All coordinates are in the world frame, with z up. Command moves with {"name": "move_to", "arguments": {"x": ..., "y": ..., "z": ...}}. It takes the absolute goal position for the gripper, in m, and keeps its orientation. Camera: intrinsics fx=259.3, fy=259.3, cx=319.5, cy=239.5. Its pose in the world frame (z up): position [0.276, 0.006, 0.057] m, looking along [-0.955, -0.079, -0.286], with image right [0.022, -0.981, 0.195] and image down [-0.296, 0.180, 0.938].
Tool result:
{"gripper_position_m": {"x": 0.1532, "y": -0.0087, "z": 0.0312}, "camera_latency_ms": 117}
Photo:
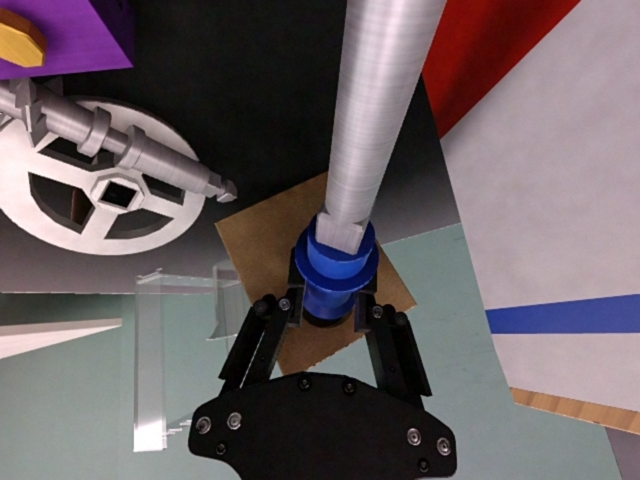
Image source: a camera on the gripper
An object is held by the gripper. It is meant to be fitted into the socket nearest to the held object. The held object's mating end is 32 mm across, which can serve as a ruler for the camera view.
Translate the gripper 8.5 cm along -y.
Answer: {"name": "move_to", "arguments": {"x": 0.1532, "y": -0.0937, "z": 0.0312}}

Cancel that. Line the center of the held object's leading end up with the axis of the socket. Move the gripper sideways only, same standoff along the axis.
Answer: {"name": "move_to", "arguments": {"x": 0.1532, "y": -0.0071, "z": 0.0335}}
